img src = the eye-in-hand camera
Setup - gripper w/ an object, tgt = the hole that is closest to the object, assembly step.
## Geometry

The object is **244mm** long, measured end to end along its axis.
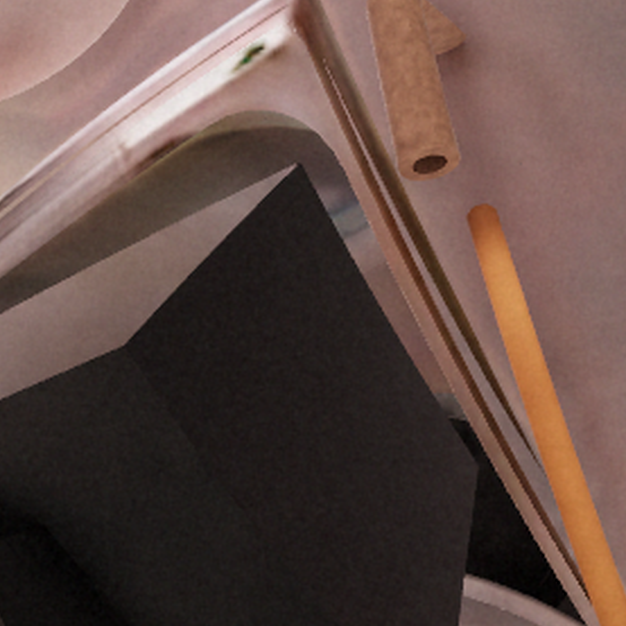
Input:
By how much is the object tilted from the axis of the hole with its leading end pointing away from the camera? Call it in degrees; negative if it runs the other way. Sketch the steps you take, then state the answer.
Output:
If it were straight, the object would be seen about 65° from end-on
It's seen about 66° from end-on
Its back end leans 66 - 65 = 1° away from the camera, so its leading end points toward the camera
=> -1

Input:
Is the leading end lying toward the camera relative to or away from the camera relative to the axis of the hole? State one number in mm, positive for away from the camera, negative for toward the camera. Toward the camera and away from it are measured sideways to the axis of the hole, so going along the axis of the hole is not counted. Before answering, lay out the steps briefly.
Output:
Leading end at [479, 209], hole at [429, 164]
Gap along the axis ≈ 10.2 mm
Pushed straight in, it lands at [469, 170]
Its miss has a component of 15.3 px away from the camera
Scale that way ≈ 2.17 px/mm
Offset = 15.3 / 2.17 = 7.1 mm
=> 7.1
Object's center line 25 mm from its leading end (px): [512, 313]
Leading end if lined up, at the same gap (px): [439, 205]
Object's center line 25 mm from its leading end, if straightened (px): [509, 313]
